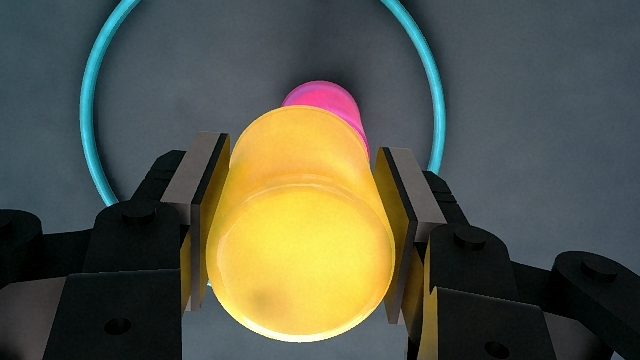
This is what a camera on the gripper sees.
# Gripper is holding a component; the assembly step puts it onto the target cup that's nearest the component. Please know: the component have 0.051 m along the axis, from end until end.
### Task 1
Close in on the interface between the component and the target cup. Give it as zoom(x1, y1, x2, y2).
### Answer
zoom(160, 60, 430, 330)
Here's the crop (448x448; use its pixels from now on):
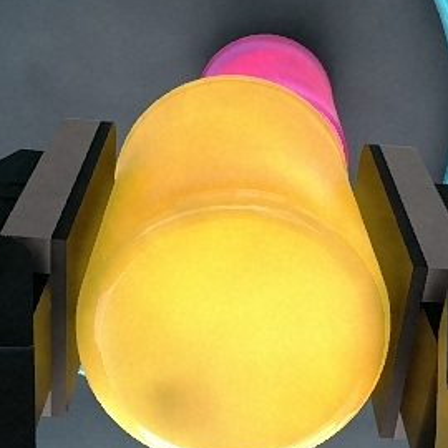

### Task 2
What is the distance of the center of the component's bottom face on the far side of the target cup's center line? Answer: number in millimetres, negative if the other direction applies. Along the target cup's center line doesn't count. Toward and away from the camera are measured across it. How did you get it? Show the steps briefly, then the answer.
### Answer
Leading end at x=231, y=189, target cup at x=274, y=166
Gap along the axis ≈ 23.4 mm
Pushed straight on, it lands at x=231, y=149
Its miss has a component of 20.0 px toward the camera
Scale that way ≈ 5.16 px/mm
Offset = 20.0 / 5.16 = 3.9 mm
So: -3.9

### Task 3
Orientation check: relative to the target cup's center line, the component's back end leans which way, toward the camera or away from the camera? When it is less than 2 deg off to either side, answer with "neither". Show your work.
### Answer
If it were straight, the component would be seen about 18° from end-on
It's seen about 19° from end-on
Its back end leans 19 - 18 = 1° away from the camera, so its leading end points toward the camera
So: neither

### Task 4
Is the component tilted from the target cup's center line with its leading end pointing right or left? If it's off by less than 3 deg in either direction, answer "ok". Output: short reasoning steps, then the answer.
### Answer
Leading end at x=231, y=189
50 mm back along its center line: x=234, y=337
If it were straight, that would be at x=231, y=334
The difference has a component of 2.5 px right
At about 9.28 px/mm, that's 2.5 / 9.28 = 0.3 mm
Its back end leans asin(0.3 / 50) = 0° that way
So: ok
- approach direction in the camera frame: [-0.03, -0.32, 0.95]
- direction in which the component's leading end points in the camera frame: [-0.04, -0.33, 0.94]
